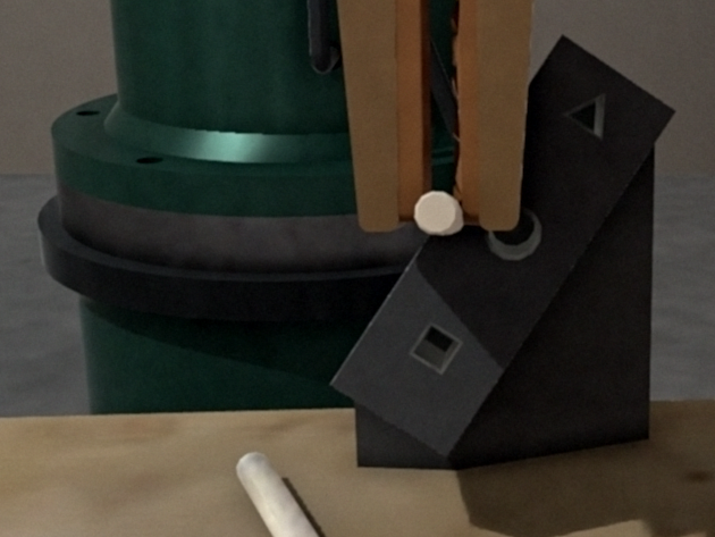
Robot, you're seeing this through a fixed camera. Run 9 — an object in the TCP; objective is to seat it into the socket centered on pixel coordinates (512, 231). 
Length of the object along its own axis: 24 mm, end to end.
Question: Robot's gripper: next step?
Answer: Tilt the object's tail end 5° toward the bottom of the picture, pivoting on its leading end. Shift the object 8 mm right and 2 mm toward the bottom of the picture. Then slide it straight in.

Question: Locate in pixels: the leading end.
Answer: (447, 215)

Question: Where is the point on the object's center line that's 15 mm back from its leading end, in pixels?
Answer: (440, 213)

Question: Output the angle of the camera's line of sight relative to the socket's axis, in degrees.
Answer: 5

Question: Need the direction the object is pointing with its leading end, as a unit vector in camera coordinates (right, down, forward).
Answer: [-0.11, 0.00, 0.99]

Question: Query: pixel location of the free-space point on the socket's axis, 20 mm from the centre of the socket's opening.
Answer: (513, 246)

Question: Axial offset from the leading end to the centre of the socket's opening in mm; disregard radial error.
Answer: Can't tell exactly when looking along the axis: about 0 to 7 mm. A side view would settle it.

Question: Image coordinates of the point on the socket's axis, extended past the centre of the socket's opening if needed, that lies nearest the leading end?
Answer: (512, 232)

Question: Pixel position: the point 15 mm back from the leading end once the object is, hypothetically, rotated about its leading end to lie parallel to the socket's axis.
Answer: (441, 224)

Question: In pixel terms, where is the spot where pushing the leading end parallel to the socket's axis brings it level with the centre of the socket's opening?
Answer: (447, 214)
